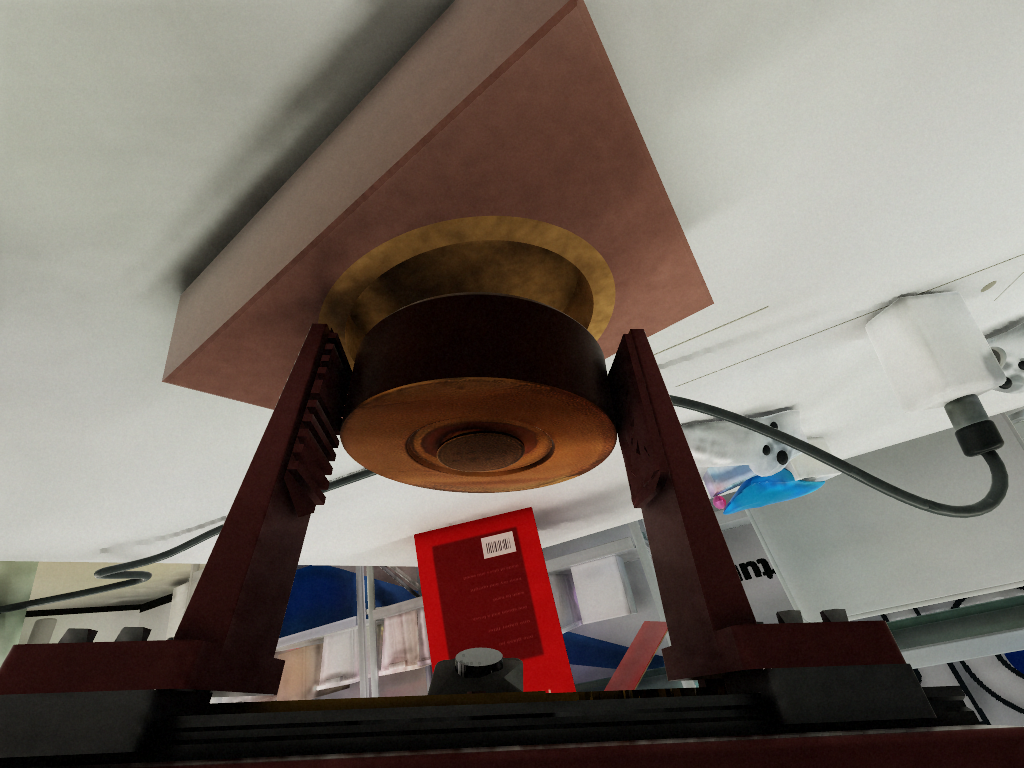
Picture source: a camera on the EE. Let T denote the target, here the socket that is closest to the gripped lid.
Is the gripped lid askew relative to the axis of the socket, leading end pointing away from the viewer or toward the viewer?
away
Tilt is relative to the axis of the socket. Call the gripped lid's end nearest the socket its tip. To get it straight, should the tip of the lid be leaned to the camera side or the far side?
Lean it 3° to the camera side.
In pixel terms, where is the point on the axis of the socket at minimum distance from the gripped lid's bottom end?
(482, 372)
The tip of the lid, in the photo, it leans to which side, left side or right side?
right
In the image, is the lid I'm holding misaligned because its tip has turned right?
Yes
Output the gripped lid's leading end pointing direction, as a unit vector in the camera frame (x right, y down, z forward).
[-0.02, -0.85, 0.53]
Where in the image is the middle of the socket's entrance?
(475, 337)
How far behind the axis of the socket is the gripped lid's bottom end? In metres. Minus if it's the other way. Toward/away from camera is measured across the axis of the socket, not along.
0.000
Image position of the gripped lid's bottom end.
(482, 372)
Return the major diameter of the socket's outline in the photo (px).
252 px
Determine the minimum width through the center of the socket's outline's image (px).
152 px
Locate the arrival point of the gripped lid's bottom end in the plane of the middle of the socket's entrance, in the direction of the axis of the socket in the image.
(475, 336)
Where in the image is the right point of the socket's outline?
(592, 313)
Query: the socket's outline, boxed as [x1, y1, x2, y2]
[346, 240, 592, 397]
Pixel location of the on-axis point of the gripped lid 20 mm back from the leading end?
(481, 426)
